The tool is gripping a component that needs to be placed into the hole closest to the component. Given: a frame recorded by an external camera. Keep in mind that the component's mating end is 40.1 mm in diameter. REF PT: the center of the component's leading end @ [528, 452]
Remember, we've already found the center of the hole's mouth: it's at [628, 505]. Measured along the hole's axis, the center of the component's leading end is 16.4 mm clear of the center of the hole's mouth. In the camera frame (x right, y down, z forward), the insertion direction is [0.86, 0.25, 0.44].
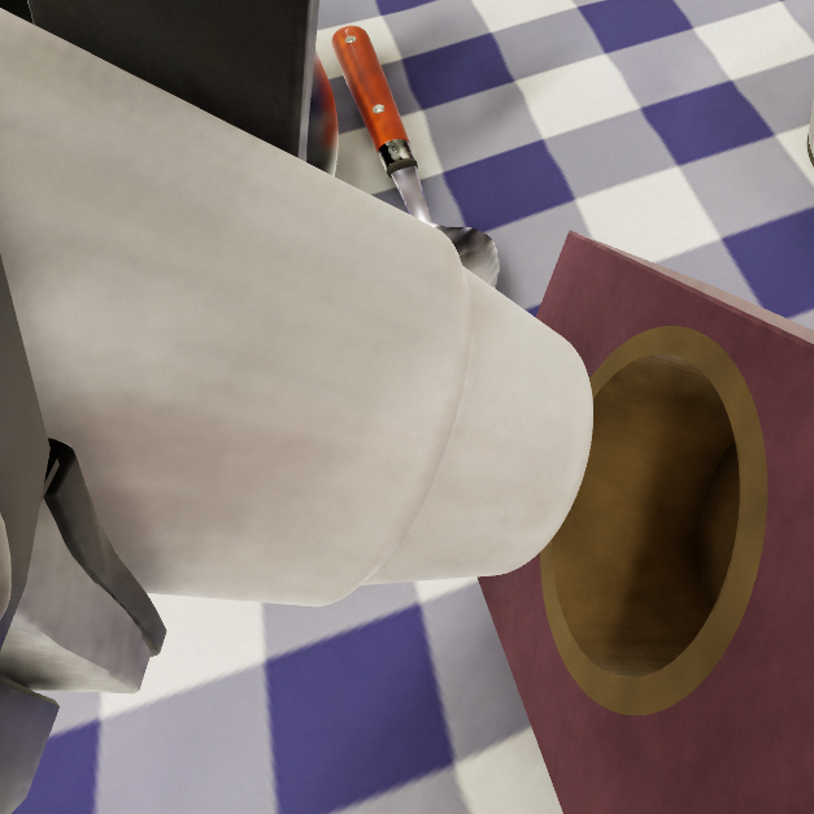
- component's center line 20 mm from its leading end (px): [369, 407]
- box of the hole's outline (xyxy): [552, 354, 738, 677]
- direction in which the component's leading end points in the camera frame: [0.80, 0.31, 0.52]
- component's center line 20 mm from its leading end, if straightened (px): [361, 417]
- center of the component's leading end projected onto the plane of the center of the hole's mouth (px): [638, 476]
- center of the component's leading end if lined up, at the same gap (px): [517, 484]

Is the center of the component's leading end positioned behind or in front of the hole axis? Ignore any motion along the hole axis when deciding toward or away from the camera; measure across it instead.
in front

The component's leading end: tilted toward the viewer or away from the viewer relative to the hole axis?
away

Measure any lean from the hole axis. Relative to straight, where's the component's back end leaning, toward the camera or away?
It's leaning toward the camera.

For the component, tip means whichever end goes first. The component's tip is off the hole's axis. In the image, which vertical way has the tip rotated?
Down

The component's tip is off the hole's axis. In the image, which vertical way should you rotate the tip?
Up
